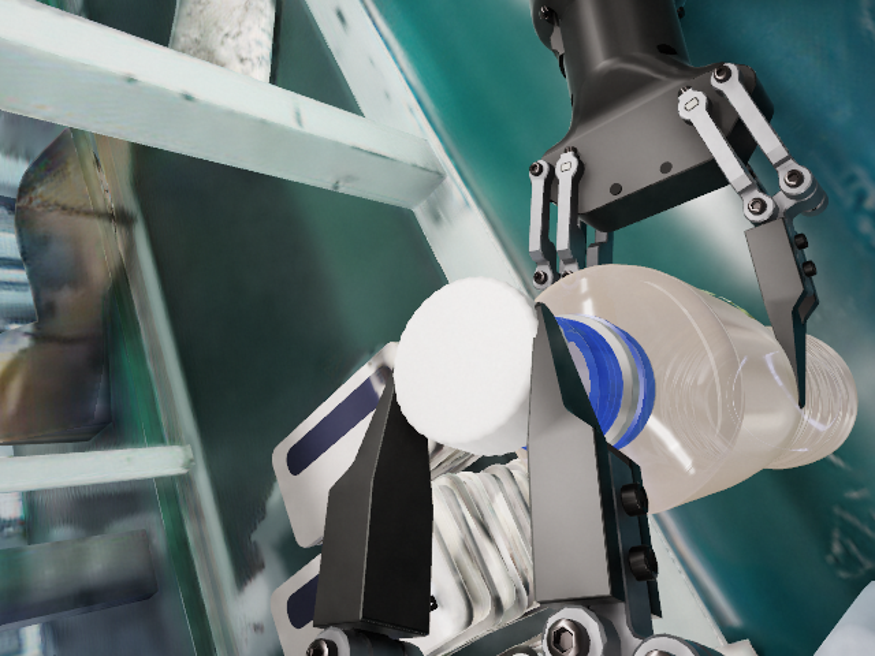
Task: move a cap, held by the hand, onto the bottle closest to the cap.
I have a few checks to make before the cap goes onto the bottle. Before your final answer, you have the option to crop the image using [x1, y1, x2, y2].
[300, 270, 610, 580]
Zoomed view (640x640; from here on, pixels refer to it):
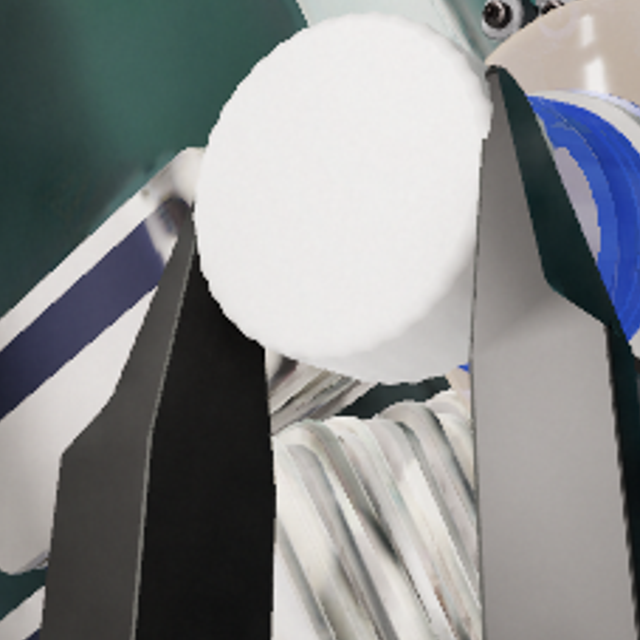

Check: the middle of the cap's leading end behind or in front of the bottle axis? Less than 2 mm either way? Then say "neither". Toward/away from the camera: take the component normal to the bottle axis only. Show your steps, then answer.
Leading end at (406, 215), bottle at (489, 236)
Gap along the axis ≈ 5.9 mm
Pushed straight on, it lands at (436, 217)
Its miss has a component of 54.4 px away from the viewer
Scale that way ≈ 7.61 px/mm
Offset = 54.4 / 7.61 = 7.1 mm
Answer: behind

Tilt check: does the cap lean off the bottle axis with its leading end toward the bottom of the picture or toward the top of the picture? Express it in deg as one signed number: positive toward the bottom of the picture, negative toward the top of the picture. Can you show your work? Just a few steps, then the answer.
Leading end at (406, 215)
10 mm back along its center line: (356, 190)
If it were straight, that would be at (350, 211)
The difference has a component of 21.4 px toward the top of the picture
At about 9.68 px/mm, that's 21.4 / 9.68 = 2.2 mm
Its back end leans asin(2.2 / 10) = 13° that way, so its leading end points toward the bottom of the picture
Answer: 13

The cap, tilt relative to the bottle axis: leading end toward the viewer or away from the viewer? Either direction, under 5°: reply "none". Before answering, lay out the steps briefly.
Leading end at (406, 215)
10 mm back along its center line: (356, 190)
If it were straight, that would be at (350, 211)
The difference has a component of 4.4 px toward the viewer
At about 7.62 px/mm, that's 4.4 / 7.62 = 0.6 mm
Its back end leans asin(0.6 / 10) = 3° that way, so its leading end points away from the viewer
Answer: none

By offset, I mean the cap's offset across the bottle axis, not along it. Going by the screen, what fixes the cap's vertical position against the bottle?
Bring it lower
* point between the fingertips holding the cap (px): (360, 123)
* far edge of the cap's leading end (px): (273, 206)
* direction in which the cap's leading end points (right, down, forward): [0.58, 0.31, 0.76]
